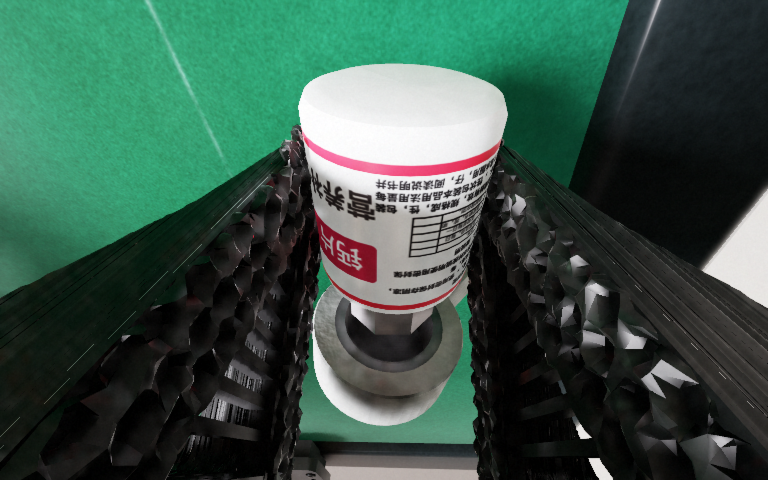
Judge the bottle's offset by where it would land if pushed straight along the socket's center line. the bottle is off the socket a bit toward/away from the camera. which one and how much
away, 4.4 mm
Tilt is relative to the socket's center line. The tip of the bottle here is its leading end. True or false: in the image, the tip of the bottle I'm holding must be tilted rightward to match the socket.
False
